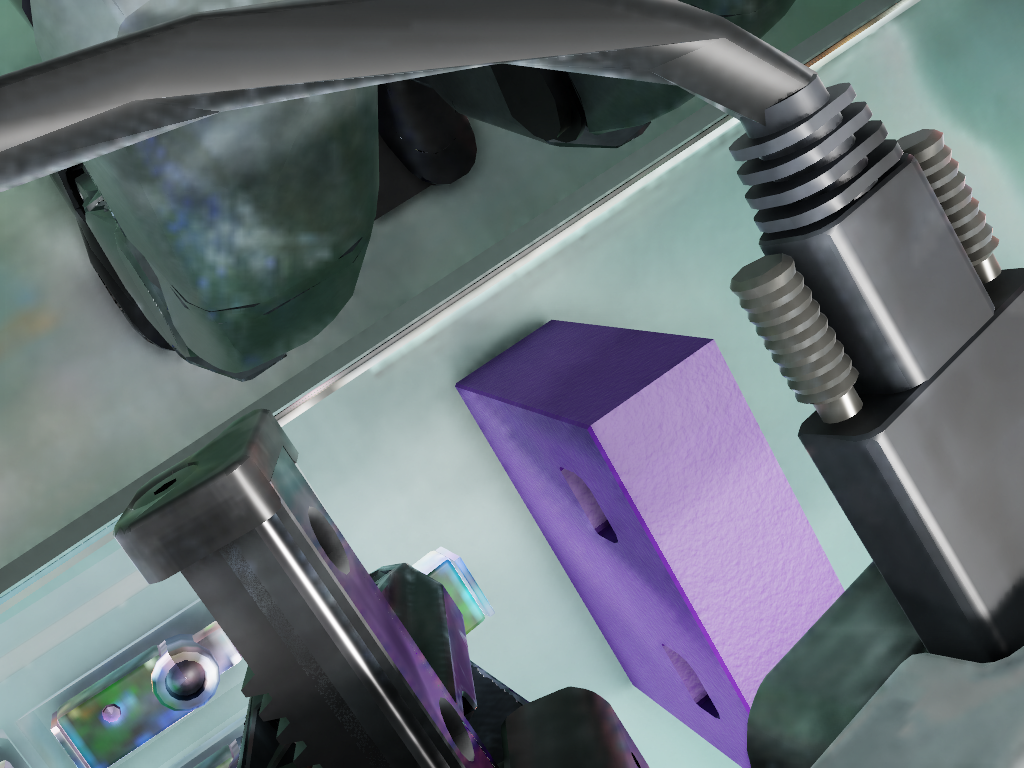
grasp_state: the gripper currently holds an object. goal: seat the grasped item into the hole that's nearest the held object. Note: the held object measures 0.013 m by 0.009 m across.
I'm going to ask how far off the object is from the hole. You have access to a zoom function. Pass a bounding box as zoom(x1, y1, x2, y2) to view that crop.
zoom(400, 370, 720, 690)
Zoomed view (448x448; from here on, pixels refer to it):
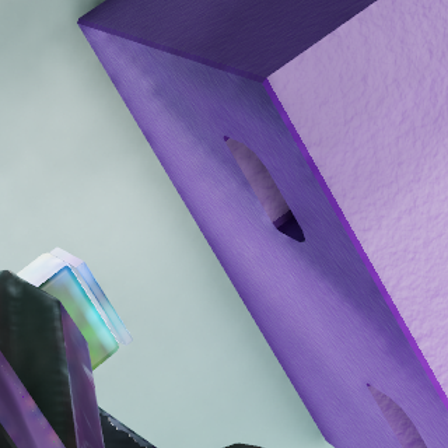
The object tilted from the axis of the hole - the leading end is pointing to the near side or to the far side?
Far side
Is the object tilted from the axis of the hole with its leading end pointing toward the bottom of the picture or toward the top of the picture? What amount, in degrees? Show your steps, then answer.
Leading end at (95, 292)
10 mm back along its center line: (26, 347)
If it were straight, that would be at (23, 344)
The difference has a component of 4.3 px toward the bottom of the picture
At about 8.9 px/mm, that's 4.3 / 8.9 = 0.5 mm
Its rear end leans asin(0.5 / 10) = 3° that way, so its leading end points toward the top of the picture
Answer: Up, 3°
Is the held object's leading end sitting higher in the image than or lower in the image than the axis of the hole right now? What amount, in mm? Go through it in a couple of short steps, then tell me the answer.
Leading end at (95, 292), hole at (266, 190)
Gap along the axis ≈ 23.6 mm
Pushed straight in, it lands at (257, 176)
Its miss has a component of 16.7 px toward the top of the picture
Scale that way ≈ 8.51 px/mm
Offset = 16.7 / 8.51 = 2.0 mm
Answer: Higher, 2.0 mm
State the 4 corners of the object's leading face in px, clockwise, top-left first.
(55, 243), (82, 257), (136, 342), (107, 325)
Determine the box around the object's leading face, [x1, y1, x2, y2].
[55, 243, 136, 342]
